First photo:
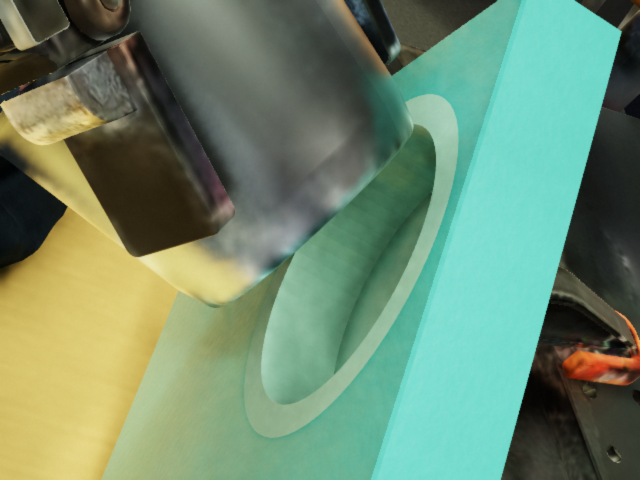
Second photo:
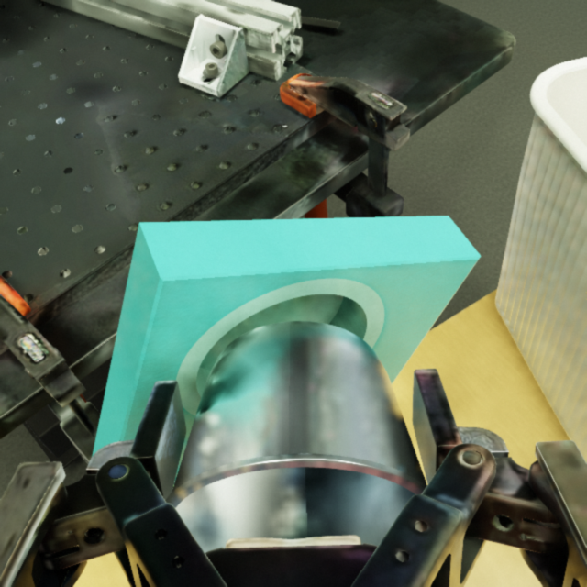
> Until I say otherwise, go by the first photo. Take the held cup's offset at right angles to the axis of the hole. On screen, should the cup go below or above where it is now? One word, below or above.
below
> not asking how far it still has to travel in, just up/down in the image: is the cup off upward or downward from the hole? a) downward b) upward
b
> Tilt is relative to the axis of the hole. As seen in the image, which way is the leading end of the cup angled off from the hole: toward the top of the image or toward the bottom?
bottom
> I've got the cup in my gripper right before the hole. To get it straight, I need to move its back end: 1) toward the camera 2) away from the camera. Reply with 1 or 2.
1
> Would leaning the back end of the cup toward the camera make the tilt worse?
No
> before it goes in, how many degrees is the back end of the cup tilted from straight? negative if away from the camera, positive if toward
-13°
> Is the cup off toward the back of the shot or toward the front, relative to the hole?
Toward the front
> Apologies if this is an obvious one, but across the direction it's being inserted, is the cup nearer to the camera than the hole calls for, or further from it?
nearer
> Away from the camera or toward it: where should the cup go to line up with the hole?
Away from it
